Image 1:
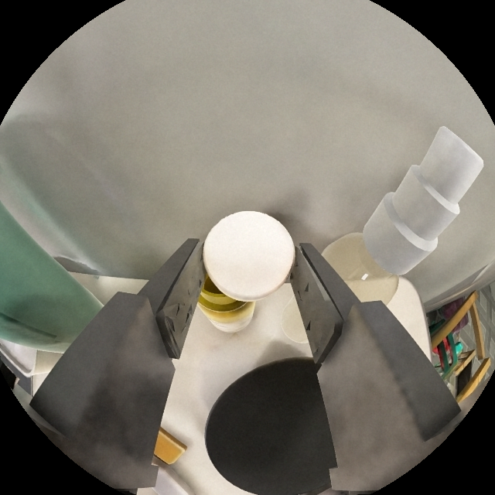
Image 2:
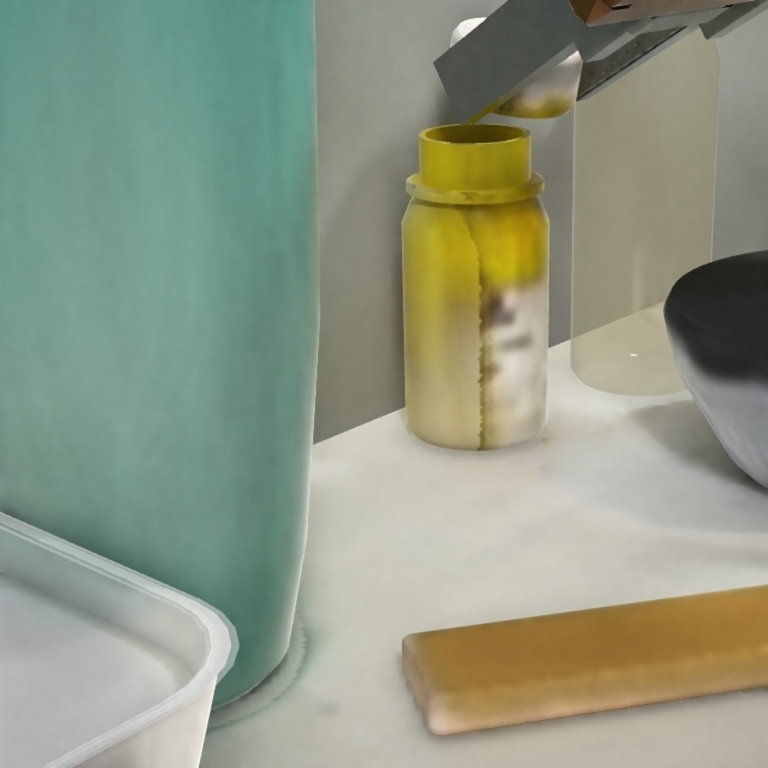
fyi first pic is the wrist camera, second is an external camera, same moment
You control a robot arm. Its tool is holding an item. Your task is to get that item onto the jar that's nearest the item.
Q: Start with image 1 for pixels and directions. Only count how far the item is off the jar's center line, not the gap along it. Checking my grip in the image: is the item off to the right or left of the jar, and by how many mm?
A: Right, 11.7 mm

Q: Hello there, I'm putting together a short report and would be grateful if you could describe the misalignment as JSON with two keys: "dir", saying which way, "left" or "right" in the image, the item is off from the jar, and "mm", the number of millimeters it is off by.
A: {"dir": "right", "mm": 11.7}

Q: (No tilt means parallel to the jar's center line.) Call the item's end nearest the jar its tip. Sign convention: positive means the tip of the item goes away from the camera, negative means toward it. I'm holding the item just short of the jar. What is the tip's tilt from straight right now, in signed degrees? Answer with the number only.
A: 14

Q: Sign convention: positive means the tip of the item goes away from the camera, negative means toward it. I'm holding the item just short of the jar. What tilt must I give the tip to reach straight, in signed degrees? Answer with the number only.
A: -14

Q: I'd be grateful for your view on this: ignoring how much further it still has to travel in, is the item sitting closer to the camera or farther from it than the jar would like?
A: closer

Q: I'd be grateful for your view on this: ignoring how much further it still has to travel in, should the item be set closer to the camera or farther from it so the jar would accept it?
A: farther

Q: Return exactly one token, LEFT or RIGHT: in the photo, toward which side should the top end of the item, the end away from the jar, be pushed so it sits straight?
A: RIGHT
